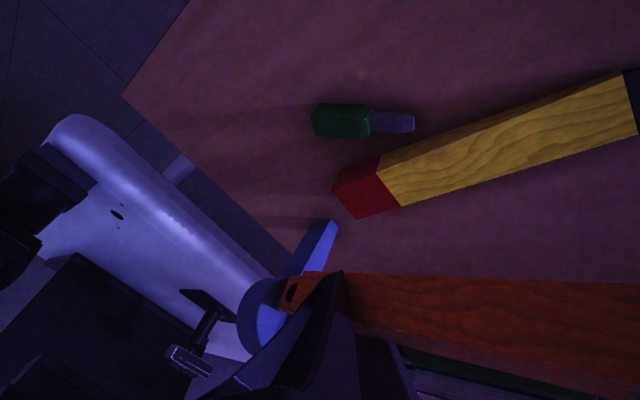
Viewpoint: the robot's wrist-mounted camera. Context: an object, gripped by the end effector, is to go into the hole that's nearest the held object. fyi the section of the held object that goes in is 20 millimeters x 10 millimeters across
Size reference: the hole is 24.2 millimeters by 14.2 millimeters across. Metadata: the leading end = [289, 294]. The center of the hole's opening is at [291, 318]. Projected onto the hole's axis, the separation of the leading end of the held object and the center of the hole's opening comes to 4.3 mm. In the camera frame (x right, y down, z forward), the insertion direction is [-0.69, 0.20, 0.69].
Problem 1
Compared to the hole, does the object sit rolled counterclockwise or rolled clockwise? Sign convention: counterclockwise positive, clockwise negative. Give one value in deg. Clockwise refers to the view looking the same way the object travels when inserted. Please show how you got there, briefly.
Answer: Across its leading end, its midline runs from [282, 310] to [295, 279]
Matched to the hole, that would run from [280, 309] to [297, 280]
So it's rolled about 9° counterclockwise
Final answer: 9

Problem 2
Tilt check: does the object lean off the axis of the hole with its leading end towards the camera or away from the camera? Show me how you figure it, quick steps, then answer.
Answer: If it were straight, the object would be seen about 39° from end-on
It's seen about 32° from end-on
Its back end leans 39 - 32 = 7° towards the camera, so its leading end points away from the camera
Final answer: away

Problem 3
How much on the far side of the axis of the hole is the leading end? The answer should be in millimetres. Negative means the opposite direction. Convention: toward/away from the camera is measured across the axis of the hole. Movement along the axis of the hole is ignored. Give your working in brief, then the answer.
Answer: Leading end at [289, 294], hole at [291, 318]
Gap along the axis ≈ 4.3 mm
Pushed straight in, it lands at [284, 294]
Its miss has a component of 8.5 px towards the camera
Scale that way ≈ 1.32 px/mm
Offset = 8.5 / 1.32 = 6.4 mm
Final answer: -6.4

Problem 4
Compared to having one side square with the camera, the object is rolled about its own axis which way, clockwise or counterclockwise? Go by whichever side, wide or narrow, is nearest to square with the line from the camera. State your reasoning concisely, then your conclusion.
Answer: Across its leading end, its midline runs from [282, 310] to [295, 279]
Square to the camera, that would run from [286, 311] to [291, 278]
So it's rolled about 16° clockwise
Final answer: clockwise

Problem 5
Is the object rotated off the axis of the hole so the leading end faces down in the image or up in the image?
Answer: up

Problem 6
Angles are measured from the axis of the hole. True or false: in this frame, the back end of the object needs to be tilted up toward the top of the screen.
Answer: True
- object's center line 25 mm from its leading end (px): [313, 298]
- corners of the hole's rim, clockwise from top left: [292, 294], [307, 306], [290, 344], [274, 332]
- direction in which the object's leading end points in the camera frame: [-0.59, 0.15, 0.79]
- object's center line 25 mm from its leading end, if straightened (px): [318, 294]
